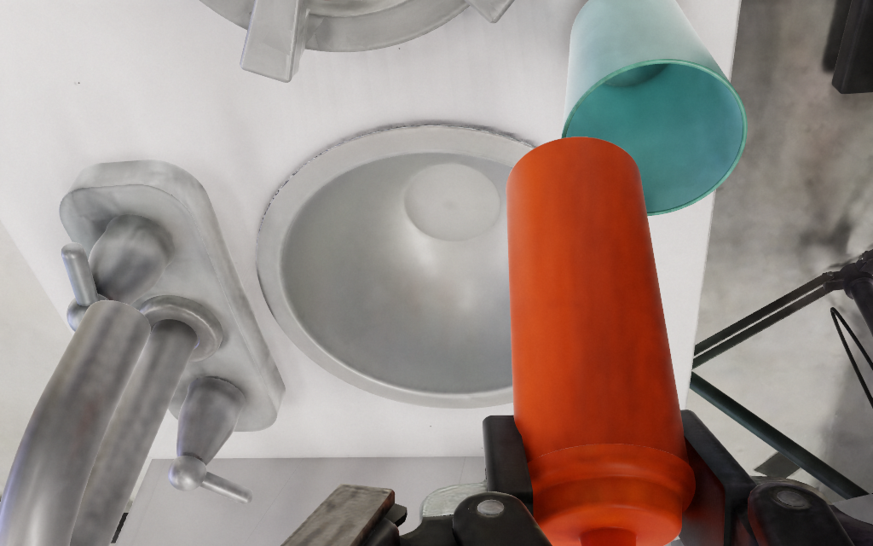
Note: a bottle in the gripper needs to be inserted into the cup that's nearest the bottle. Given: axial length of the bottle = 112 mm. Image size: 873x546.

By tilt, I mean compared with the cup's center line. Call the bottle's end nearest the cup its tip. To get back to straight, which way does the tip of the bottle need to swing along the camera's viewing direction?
Away from the camera
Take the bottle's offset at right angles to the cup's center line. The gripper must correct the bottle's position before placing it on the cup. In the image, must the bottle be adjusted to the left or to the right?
To the right
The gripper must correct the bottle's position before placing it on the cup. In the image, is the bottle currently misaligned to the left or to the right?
To the left
